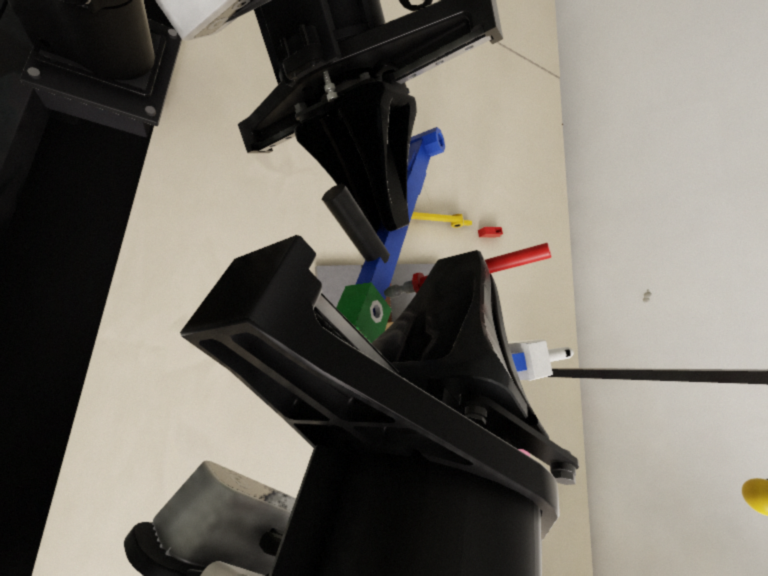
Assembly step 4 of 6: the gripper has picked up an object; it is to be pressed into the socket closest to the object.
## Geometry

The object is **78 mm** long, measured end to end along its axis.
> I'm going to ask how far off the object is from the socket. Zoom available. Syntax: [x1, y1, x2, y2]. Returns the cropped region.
[340, 240, 440, 340]
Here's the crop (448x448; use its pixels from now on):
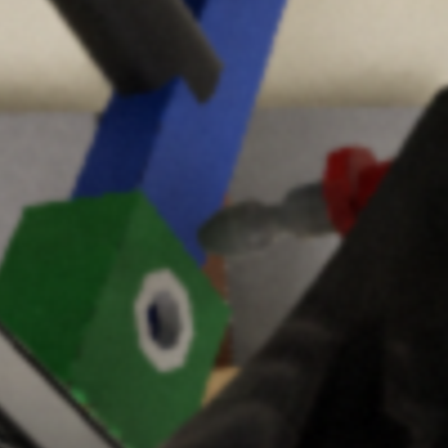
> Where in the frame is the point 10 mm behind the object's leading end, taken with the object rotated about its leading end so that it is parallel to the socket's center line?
[279, 231]
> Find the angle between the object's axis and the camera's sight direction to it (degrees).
60°
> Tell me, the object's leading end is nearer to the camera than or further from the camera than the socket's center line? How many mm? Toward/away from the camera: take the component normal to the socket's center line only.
Further, 4.7 mm
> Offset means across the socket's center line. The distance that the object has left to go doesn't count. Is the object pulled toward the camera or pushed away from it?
pushed
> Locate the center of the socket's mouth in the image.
[164, 320]
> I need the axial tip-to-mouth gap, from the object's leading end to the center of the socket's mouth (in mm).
3.2 mm
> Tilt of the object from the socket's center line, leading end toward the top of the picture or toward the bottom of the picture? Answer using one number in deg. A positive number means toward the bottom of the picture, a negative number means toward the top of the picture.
7
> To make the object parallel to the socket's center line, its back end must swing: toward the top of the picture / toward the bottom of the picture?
Down
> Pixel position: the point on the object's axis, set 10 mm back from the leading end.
[278, 219]
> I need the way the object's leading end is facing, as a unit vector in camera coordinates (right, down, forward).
[-0.84, 0.23, 0.49]
